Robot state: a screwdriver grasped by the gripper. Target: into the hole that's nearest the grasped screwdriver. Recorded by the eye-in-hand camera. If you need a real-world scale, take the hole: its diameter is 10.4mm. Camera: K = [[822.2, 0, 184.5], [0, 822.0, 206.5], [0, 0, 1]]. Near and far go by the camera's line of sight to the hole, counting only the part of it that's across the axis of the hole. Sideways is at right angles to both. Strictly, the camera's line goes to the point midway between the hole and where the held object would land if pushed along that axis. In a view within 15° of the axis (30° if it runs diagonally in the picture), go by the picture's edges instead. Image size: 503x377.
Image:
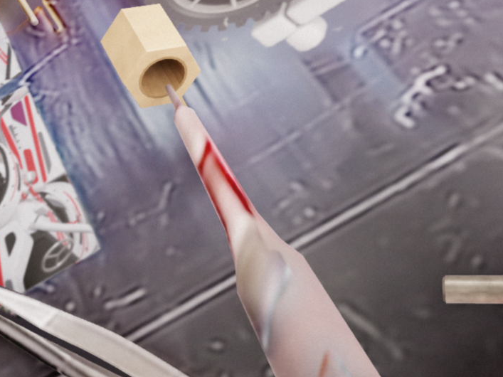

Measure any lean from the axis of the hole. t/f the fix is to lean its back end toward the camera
false
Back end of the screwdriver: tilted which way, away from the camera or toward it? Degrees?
Toward the camera, 5.1°
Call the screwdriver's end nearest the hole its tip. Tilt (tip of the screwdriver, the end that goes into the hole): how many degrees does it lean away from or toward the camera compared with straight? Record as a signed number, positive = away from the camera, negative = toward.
5.1°
